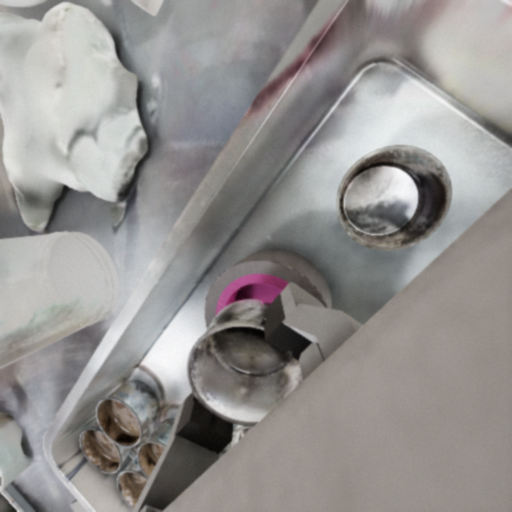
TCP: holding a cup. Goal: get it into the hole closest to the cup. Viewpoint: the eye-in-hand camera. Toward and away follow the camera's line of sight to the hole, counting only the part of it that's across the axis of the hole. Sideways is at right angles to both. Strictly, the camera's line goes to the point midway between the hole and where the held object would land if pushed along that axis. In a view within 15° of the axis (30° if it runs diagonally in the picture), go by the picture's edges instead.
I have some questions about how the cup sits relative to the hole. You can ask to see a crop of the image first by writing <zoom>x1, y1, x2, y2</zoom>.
<zoom>180, 230, 350, 400</zoom>
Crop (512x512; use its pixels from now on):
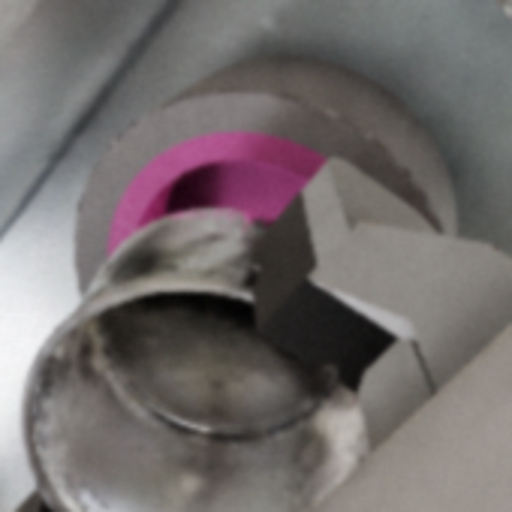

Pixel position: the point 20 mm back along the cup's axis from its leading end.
(202, 422)

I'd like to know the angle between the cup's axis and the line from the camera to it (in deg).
34°

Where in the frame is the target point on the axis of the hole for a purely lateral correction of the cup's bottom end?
(223, 325)

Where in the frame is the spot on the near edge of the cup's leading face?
(282, 219)

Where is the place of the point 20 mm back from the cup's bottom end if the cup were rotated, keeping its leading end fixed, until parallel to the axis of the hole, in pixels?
(172, 410)

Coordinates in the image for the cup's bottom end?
(222, 325)

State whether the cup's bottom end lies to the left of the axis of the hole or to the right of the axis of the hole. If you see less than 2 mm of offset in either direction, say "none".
none

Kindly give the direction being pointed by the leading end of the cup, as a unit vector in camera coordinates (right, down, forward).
[0.11, -0.26, 0.96]

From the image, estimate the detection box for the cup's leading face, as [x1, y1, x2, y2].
[94, 203, 356, 437]

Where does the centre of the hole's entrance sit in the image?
(249, 282)

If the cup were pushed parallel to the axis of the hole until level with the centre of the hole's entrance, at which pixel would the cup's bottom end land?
(247, 282)

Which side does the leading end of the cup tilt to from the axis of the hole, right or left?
left

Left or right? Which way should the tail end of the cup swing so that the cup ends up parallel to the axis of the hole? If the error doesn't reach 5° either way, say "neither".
left
